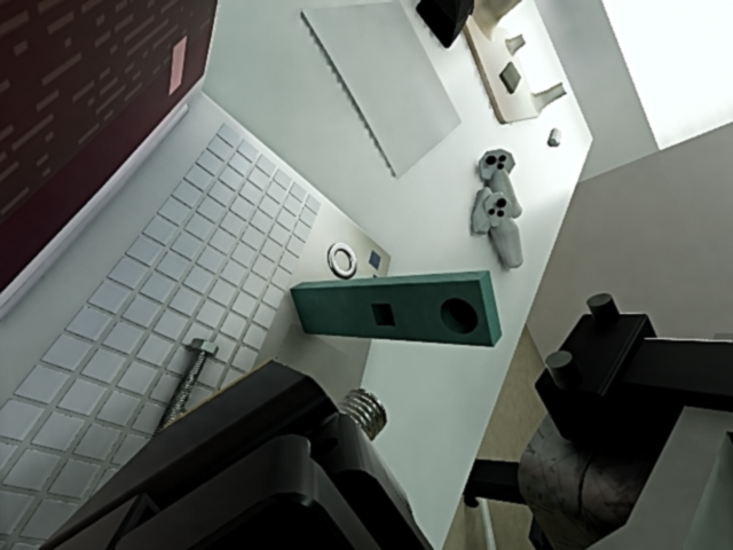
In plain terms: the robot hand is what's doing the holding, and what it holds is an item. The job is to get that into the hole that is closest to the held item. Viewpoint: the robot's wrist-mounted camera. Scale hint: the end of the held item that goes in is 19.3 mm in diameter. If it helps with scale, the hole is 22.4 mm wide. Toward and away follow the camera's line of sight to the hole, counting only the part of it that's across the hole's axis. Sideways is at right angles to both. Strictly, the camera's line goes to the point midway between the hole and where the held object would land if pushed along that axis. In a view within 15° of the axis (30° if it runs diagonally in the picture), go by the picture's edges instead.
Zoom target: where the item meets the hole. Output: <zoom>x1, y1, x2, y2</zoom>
<zoom>320, 240, 530, 450</zoom>
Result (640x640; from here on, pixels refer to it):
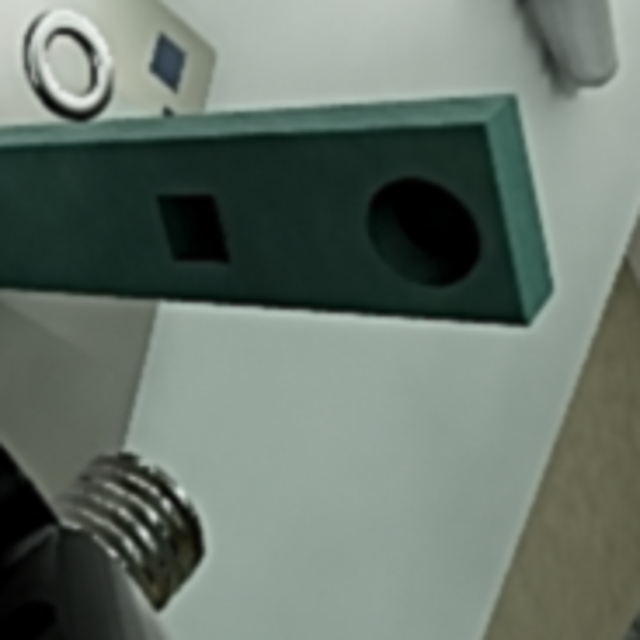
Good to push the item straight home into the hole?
No. Tilt the item's tail end 4.9° toward the camera, pivoting on its leading end. Then push it straight in.
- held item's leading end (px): (152, 506)
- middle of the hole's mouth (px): (421, 233)
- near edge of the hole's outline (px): (456, 197)
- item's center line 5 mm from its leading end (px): (129, 531)
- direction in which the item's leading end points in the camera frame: [0.61, -0.41, 0.68]
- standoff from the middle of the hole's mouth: 86.0 mm
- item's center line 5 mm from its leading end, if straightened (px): (130, 530)
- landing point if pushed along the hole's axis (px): (419, 230)
